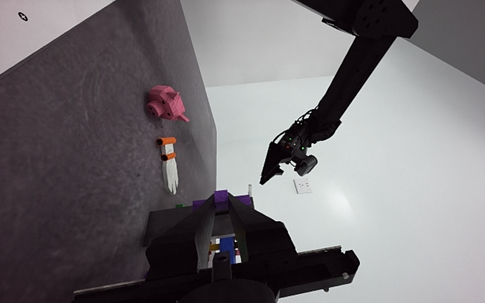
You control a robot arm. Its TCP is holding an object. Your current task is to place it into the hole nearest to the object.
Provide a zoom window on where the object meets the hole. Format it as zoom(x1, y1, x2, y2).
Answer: zoom(190, 170, 290, 270)
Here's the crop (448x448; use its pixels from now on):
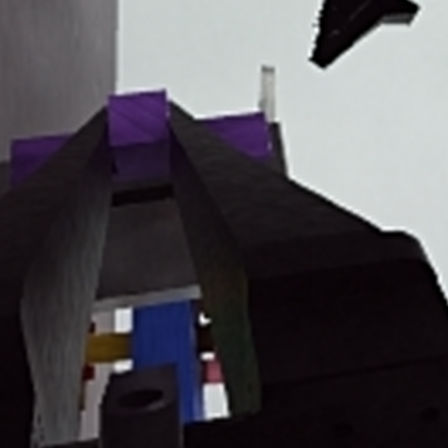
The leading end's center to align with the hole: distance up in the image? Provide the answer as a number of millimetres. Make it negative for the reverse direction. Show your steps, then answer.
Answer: Leading end at [148, 189], hole at [130, 189]
Gap along the axis ≈ 7.9 mm
Pushed straight in, it lands at [152, 194]
Its miss has a component of 4.8 px down in the image
Scale that way ≈ 3.11 px/mm
Offset = 4.8 / 3.11 = 1.5 mm
So: 1.5
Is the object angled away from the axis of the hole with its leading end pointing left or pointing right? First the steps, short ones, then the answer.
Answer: Leading end at [148, 189]
50 mm back along its center line: [143, 150]
If it were straight, that would be at [120, 149]
The difference has a component of 22.8 px right
At about 3.69 px/mm, that's 22.8 / 3.69 = 6.2 mm
Its tail end leans asin(6.2 / 50) = 7° that way, so its leading end points left
So: Left
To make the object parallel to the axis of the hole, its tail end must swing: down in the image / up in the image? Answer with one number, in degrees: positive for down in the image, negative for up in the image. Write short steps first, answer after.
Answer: Leading end at [148, 189]
50 mm back along its center line: [143, 150]
If it were straight, that would be at [120, 149]
The difference has a component of 0.8 px down in the image
At about 3.82 px/mm, that's 0.8 / 3.82 = 0.2 mm
Its tail end leans asin(0.2 / 50) = 0° that way
So: 0
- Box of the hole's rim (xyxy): [33, 161, 226, 218]
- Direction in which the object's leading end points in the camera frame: [-0.08, 0.54, 0.83]
